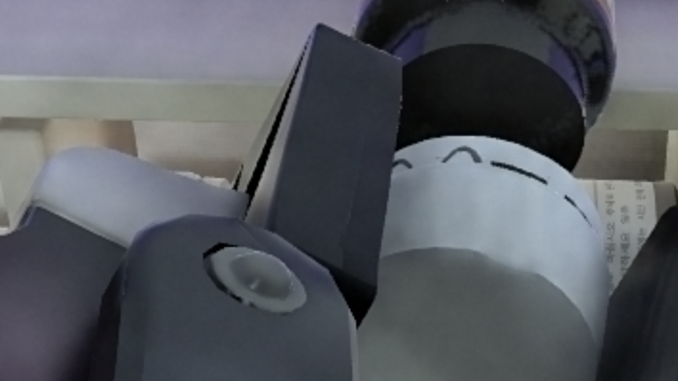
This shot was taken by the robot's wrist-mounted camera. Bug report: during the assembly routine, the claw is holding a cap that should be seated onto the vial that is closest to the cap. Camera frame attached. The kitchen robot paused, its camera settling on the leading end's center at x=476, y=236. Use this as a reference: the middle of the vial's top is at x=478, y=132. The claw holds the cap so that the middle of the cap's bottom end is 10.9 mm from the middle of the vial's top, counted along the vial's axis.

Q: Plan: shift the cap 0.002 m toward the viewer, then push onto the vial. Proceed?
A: No. Swing the cap's tail end 4.2° to the right, pivoting on its leading end. Then make that move, and slide it straight on.
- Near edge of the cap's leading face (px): x=482, y=134
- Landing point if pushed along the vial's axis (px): x=481, y=154
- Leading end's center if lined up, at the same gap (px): x=473, y=214
